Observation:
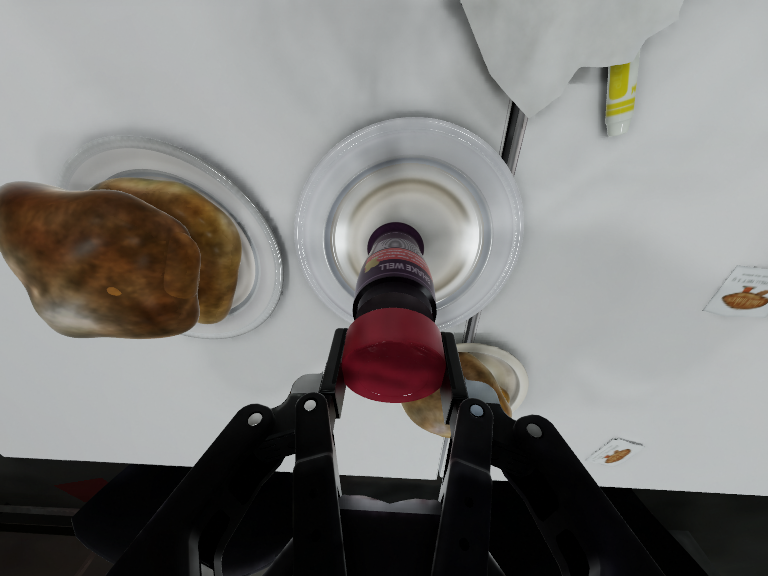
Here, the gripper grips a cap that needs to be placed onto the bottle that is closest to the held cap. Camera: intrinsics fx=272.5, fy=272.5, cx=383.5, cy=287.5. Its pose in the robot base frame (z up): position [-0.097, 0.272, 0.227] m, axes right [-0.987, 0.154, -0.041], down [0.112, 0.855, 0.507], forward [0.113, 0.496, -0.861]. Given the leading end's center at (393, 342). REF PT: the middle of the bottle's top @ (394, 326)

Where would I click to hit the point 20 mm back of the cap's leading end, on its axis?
(393, 376)
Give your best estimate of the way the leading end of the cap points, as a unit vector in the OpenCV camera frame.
[0.03, -0.63, 0.78]
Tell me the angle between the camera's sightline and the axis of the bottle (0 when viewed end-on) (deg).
38 degrees
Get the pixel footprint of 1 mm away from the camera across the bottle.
1.5
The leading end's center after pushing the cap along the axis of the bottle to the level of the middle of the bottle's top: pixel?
(393, 333)
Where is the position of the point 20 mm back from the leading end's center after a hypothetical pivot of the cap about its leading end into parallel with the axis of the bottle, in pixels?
(392, 371)
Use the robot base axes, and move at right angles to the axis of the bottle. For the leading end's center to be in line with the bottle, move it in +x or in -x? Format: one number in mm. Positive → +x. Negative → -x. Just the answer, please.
-1.0
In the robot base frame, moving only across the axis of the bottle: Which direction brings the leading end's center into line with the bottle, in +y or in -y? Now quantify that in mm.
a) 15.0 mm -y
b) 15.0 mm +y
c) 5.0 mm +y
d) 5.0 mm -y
d
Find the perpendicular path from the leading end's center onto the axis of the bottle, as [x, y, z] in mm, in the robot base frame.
[-1.0, -5.0, 0.0]
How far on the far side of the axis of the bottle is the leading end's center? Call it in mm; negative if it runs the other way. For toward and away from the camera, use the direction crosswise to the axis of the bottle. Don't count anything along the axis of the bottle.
5.1
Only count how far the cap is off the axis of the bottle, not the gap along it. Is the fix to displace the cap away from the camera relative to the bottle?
No
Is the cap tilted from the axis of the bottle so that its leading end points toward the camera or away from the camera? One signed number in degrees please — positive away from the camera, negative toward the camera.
-9
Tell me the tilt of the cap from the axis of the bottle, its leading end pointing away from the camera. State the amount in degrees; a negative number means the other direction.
-9
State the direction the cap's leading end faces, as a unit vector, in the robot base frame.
[-0.01, -0.15, -0.99]
